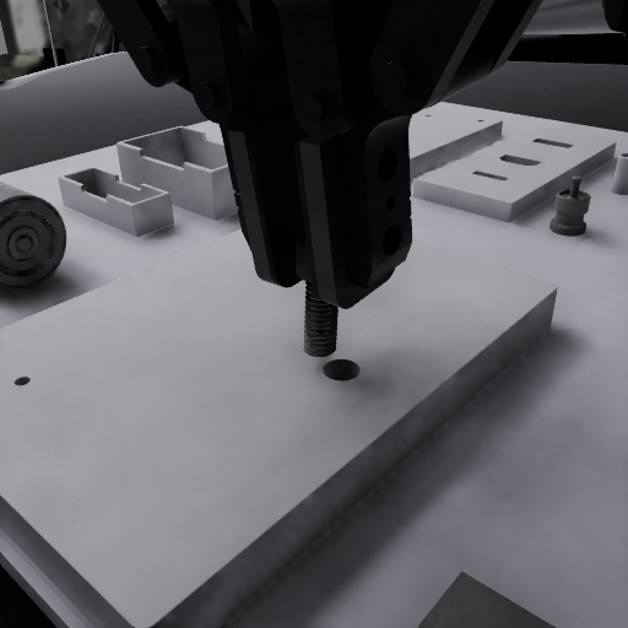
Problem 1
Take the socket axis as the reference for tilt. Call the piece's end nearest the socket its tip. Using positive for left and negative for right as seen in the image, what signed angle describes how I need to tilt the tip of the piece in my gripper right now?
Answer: -3°

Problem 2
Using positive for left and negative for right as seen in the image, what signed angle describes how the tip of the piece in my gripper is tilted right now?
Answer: 3°

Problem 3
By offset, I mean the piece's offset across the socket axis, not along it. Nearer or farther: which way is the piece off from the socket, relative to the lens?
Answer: Farther

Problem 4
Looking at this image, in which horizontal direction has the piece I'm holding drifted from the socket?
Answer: To the left.

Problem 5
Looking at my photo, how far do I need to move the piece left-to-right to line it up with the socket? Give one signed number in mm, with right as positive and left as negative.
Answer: +5 mm

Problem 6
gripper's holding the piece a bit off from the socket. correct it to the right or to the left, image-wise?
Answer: to the right

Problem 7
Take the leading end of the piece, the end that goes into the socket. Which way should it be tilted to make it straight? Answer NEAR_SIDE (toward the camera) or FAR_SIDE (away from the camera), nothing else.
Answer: FAR_SIDE
